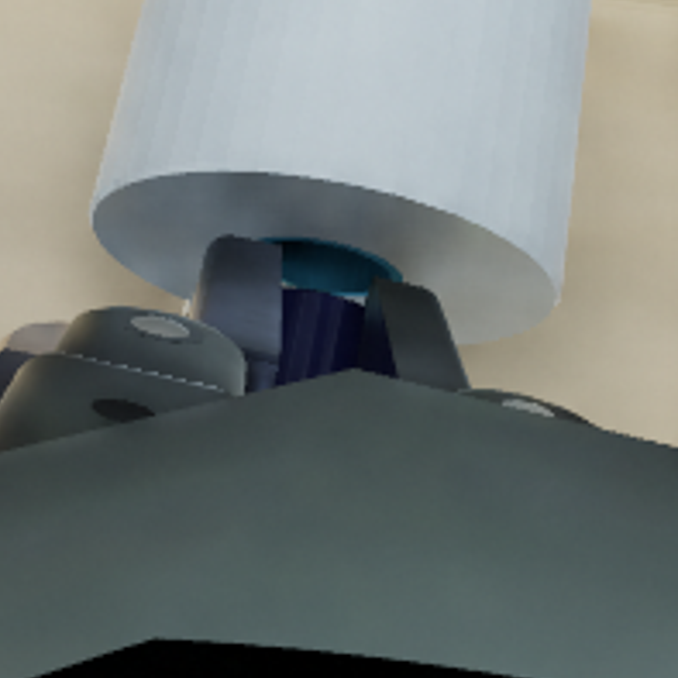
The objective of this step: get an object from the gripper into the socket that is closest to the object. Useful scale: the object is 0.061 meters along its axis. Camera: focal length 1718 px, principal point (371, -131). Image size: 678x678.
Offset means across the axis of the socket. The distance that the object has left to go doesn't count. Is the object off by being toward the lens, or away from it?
Toward the lens, 2.9 mm.
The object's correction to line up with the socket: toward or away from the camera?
Away
